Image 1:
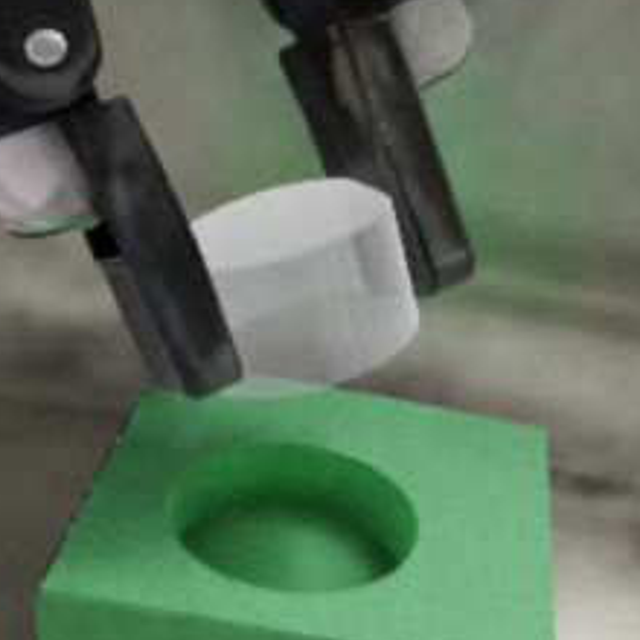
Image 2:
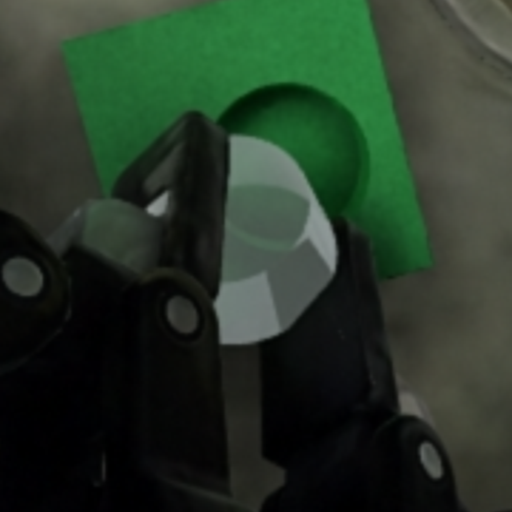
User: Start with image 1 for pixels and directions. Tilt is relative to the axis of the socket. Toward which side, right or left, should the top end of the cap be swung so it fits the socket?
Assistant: right

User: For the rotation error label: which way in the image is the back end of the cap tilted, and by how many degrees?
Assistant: Left, 22°

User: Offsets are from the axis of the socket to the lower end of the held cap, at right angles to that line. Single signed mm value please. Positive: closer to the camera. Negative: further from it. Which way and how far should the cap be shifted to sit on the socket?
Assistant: 13.4

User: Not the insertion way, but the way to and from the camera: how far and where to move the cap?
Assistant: 13.4 mm closer to the camera

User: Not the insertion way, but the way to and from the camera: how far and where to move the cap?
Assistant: 13.4 mm closer to the camera

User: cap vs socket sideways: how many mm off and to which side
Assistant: 1.1 mm, left
